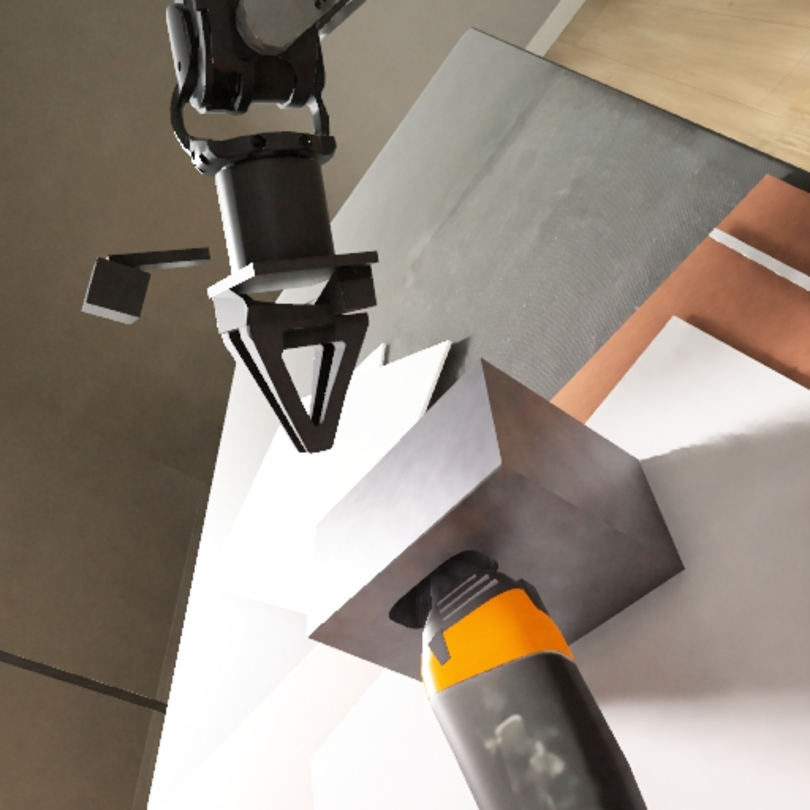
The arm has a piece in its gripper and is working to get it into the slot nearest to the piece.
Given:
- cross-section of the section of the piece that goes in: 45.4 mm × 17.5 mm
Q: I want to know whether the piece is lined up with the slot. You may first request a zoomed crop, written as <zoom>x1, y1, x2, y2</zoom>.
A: <zoom>220, 380, 650, 810</zoom>
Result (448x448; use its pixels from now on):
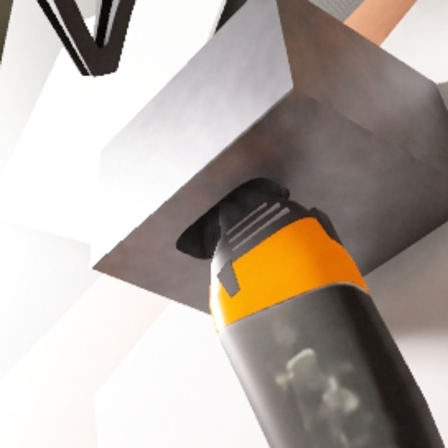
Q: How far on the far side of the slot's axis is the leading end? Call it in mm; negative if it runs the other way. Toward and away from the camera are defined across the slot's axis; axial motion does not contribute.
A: -6.7
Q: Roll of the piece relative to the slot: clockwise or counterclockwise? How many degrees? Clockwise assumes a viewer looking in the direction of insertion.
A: Clockwise, 9.1 degrees
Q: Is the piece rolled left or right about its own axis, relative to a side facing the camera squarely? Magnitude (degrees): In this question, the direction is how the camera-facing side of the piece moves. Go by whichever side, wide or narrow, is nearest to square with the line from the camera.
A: Left, 27.2 degrees
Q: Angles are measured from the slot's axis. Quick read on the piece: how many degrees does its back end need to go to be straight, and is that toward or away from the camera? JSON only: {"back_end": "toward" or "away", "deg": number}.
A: {"back_end": "away", "deg": 1.6}
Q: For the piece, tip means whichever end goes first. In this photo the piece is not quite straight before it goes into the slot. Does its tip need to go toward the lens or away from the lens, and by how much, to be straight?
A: Toward the lens, 1.6°
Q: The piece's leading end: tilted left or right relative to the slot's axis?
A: Left
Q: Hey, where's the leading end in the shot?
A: (253, 220)
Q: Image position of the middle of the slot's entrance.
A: (230, 220)
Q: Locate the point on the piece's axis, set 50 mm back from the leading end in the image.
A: (312, 367)
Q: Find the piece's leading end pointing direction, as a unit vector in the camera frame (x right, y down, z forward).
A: [-0.24, -0.56, 0.79]
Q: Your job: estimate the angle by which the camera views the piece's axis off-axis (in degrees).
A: 53.0 degrees
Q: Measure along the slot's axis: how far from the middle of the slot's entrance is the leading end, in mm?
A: 6.0 mm
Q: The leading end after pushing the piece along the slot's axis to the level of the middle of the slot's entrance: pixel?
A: (252, 205)
